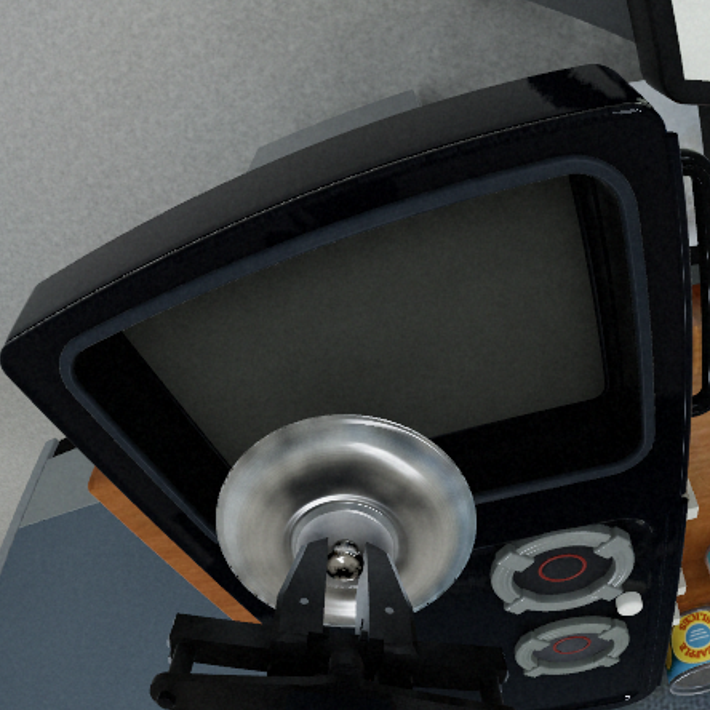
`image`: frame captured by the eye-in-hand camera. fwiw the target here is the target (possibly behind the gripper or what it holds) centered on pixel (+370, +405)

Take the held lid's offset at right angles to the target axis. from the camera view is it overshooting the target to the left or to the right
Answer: to the left

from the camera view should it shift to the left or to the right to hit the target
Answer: to the right

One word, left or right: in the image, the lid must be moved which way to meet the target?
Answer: right

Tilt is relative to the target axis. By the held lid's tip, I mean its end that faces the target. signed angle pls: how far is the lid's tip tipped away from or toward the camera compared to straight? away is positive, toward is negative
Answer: +18°

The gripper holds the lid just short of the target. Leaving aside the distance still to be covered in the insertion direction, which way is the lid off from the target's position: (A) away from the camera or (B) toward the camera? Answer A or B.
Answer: A
